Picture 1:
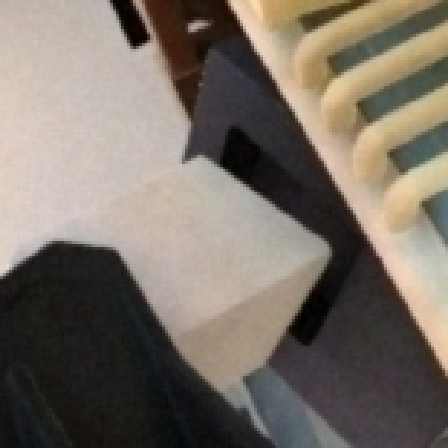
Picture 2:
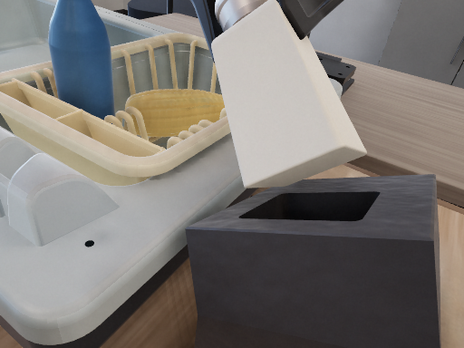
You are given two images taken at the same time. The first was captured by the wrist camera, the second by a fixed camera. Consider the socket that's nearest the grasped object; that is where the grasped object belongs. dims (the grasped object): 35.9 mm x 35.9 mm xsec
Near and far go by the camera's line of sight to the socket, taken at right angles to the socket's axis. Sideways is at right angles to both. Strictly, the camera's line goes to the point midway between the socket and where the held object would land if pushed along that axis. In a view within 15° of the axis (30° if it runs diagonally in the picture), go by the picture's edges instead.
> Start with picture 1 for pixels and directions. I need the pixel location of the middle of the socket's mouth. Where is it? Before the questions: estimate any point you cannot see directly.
(271, 241)

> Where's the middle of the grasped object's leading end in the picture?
(232, 262)

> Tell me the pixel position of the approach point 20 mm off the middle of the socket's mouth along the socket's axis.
(204, 279)

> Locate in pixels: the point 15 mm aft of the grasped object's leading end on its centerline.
(192, 285)

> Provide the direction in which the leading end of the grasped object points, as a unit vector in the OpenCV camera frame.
[0.55, -0.12, 0.82]

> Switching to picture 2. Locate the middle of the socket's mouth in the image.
(312, 204)

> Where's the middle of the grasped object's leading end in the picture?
(309, 172)

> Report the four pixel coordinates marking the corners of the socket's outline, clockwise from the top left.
(235, 218), (281, 193), (381, 191), (360, 221)

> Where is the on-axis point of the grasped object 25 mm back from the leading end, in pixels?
(285, 108)

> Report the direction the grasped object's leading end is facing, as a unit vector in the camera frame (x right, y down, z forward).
[0.31, 0.94, -0.17]

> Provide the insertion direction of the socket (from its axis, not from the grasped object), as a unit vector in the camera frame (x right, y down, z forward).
[0.13, 0.99, 0.11]

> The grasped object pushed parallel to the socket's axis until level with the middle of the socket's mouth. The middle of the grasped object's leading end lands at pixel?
(312, 204)

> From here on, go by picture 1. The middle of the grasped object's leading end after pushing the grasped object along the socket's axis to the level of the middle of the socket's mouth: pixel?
(270, 241)

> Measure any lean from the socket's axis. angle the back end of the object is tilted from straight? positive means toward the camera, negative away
+19.8°

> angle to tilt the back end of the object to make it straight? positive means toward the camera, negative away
-19.8°

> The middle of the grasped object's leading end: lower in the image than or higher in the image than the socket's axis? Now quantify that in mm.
Higher, 0.1 mm

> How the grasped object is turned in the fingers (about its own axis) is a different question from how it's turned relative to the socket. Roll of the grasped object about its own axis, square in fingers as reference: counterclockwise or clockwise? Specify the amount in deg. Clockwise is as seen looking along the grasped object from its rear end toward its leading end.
Counterclockwise, 2.5°

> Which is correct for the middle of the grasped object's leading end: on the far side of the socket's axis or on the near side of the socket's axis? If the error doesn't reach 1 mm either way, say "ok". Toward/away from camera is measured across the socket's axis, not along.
ok

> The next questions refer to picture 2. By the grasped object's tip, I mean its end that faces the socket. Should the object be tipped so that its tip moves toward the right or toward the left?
Its tip should move toward the left.

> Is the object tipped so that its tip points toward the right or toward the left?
Its tip points toward the right.
